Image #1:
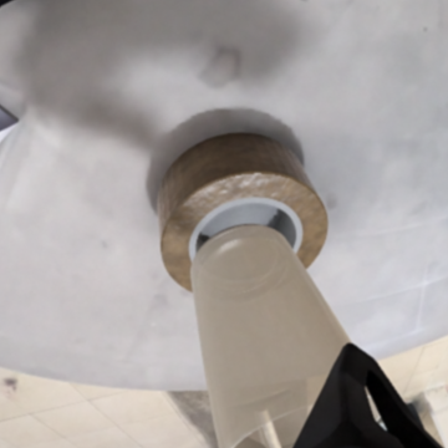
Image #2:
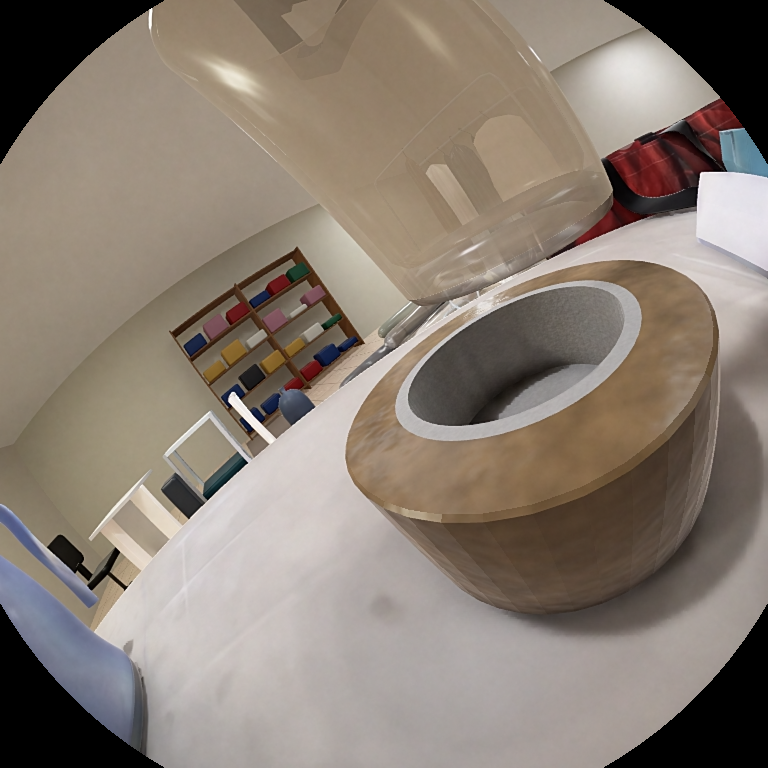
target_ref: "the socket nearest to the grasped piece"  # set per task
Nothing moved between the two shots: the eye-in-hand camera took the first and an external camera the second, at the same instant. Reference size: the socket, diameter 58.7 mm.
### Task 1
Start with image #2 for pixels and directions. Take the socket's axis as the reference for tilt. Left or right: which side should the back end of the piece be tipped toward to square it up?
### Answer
Right
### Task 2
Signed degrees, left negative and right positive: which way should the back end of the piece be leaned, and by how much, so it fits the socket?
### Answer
+2°
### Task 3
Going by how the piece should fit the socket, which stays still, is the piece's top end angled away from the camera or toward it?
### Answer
The top end is angled 3 degrees toward the camera.
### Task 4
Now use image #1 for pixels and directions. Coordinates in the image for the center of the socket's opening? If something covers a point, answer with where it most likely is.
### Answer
(246, 244)
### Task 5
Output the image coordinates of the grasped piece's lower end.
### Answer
(240, 261)
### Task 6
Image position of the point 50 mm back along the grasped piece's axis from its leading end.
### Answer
(268, 337)
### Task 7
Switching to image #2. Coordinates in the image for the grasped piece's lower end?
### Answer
(510, 245)
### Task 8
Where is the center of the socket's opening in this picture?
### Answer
(508, 341)
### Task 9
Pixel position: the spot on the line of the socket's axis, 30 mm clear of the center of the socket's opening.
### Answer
(447, 231)
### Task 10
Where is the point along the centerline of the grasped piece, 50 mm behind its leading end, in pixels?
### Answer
(378, 76)
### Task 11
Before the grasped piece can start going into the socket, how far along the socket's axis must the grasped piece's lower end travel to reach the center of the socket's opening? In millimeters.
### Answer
21 mm
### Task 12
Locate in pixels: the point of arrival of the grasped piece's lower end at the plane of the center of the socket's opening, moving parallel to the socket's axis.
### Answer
(547, 322)
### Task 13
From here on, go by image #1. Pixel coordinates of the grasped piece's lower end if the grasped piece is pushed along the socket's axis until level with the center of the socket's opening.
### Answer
(233, 236)
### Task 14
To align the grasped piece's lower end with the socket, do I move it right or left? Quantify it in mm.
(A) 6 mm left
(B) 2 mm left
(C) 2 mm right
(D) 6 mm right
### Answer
D
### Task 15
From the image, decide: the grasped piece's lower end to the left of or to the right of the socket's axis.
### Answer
Left
